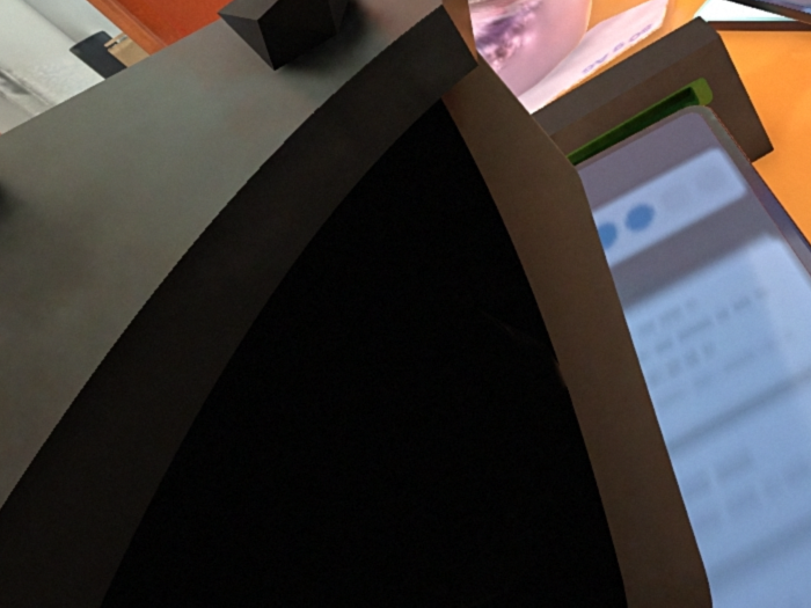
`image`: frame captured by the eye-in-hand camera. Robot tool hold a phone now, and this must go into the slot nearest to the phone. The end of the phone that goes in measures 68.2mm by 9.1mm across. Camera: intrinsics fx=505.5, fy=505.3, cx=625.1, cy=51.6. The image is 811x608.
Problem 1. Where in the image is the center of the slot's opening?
(620, 139)

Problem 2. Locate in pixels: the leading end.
(618, 153)

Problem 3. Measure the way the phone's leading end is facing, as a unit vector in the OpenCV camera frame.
[-0.21, -0.40, 0.89]

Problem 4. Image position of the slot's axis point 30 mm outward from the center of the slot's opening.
(639, 186)

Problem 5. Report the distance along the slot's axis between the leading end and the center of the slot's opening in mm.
28.6 mm

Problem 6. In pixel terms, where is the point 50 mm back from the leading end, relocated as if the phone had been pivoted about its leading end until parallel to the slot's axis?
(659, 269)

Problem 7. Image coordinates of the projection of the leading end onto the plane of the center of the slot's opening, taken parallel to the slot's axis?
(602, 110)

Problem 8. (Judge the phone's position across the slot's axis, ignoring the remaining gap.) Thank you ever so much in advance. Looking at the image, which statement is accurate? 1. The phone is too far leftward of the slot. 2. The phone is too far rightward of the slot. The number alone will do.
1

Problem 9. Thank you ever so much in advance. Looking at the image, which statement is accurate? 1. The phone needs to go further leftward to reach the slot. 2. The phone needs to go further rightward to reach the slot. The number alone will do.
2

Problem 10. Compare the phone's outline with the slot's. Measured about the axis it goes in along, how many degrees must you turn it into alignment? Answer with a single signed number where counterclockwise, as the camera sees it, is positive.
+2 degrees

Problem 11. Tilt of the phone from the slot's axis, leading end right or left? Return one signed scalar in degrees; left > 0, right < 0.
0

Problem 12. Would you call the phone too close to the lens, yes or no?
Yes

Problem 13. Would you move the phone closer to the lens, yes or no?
No

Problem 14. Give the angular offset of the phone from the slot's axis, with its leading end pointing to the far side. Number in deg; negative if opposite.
0
